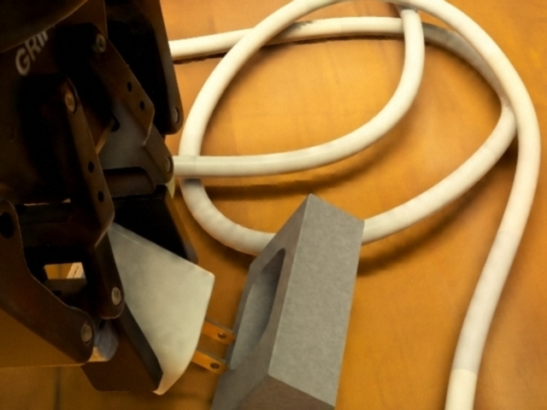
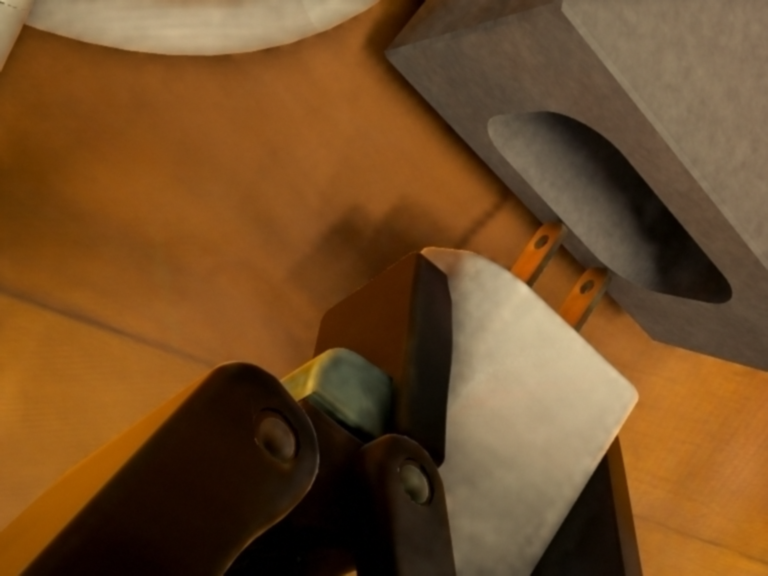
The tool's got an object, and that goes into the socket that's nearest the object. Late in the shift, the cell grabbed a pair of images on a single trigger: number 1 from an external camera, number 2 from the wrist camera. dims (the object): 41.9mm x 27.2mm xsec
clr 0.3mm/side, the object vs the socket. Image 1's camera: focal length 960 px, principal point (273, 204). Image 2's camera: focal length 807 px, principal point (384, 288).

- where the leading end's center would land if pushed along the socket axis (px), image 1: (230, 354)
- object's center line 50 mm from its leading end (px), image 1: (95, 287)
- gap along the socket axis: 0.2 mm
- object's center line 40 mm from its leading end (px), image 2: (451, 442)
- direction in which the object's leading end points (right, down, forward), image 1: [0.85, 0.47, 0.25]
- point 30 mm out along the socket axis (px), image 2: (490, 373)

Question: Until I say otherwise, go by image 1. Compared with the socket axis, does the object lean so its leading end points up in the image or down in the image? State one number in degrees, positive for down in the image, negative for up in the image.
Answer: 1

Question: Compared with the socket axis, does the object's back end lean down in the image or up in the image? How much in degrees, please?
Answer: up, 1°
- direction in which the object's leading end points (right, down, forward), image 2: [0.57, -0.80, 0.19]
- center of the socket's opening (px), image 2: (606, 212)

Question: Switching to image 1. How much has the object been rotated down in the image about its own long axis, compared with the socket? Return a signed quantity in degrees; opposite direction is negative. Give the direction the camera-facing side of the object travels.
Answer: -1
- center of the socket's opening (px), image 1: (258, 307)

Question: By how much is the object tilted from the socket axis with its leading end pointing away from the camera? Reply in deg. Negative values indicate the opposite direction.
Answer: 3

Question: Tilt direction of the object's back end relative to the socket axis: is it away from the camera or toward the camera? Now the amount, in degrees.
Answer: toward, 3°

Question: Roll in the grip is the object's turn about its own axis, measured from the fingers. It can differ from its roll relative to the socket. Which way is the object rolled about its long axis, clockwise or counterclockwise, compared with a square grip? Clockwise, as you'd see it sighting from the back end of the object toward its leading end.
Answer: counterclockwise
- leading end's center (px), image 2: (580, 247)
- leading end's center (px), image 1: (230, 354)

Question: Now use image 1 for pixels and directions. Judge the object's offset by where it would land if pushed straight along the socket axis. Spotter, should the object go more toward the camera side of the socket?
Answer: Yes
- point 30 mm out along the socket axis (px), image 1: (177, 266)
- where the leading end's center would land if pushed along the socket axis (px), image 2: (581, 246)
